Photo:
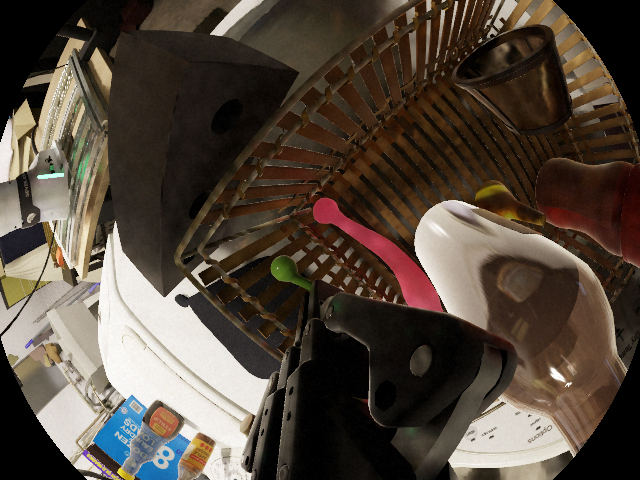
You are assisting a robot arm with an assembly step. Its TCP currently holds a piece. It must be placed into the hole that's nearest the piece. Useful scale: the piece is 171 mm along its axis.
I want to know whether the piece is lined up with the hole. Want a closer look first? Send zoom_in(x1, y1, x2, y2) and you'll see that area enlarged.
zoom_in(140, 130, 330, 320)
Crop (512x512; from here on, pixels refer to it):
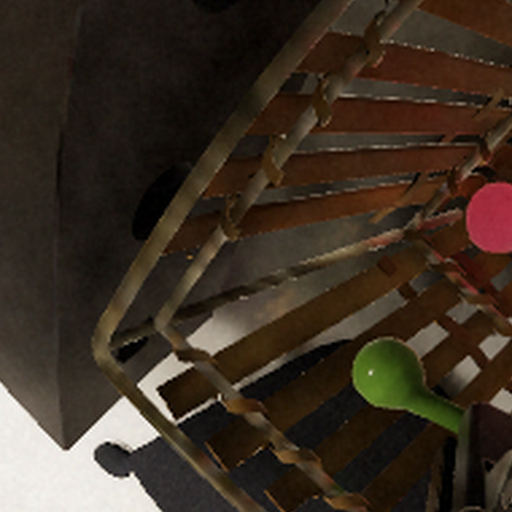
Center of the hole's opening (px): (163, 202)
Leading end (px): (360, 350)
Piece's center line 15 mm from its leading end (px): (414, 395)
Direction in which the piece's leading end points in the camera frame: [-0.75, -0.65, -0.11]
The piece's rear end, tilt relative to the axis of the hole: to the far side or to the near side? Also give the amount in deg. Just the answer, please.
3° to the far side
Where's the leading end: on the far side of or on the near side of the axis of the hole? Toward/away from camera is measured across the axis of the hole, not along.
Far side
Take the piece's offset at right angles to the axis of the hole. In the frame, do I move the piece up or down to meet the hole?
down
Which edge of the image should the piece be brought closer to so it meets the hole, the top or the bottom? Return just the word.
bottom
